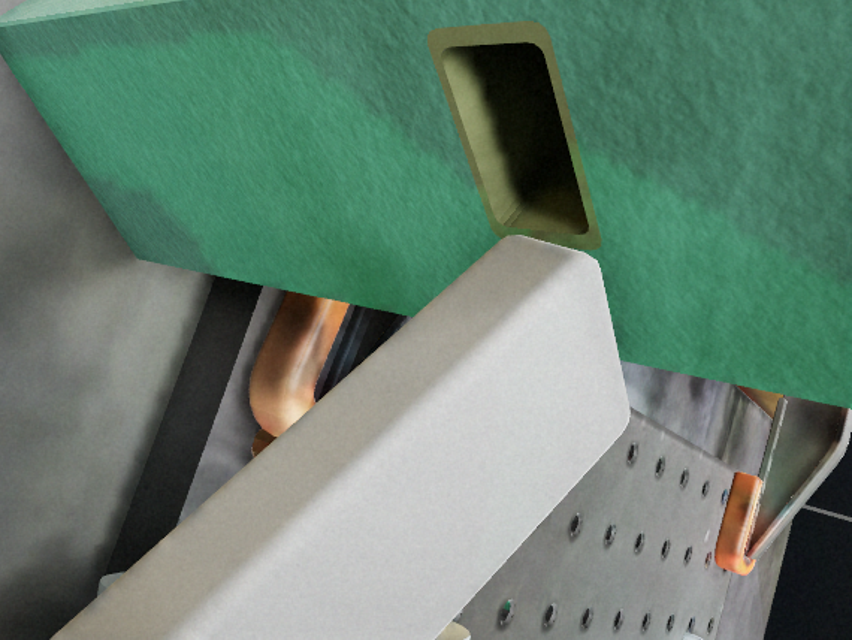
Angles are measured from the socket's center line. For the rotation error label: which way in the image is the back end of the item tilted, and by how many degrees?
Left, 10°
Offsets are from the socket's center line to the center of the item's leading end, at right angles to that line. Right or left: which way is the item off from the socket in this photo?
It's off to the right.
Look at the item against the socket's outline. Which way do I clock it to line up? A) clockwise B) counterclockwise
A
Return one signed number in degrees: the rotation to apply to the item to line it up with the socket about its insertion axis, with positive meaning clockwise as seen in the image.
2
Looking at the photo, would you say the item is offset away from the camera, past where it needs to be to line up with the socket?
Yes
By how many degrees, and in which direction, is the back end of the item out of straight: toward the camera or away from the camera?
8°, away from the camera
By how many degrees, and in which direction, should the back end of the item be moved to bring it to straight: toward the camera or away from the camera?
8°, toward the camera
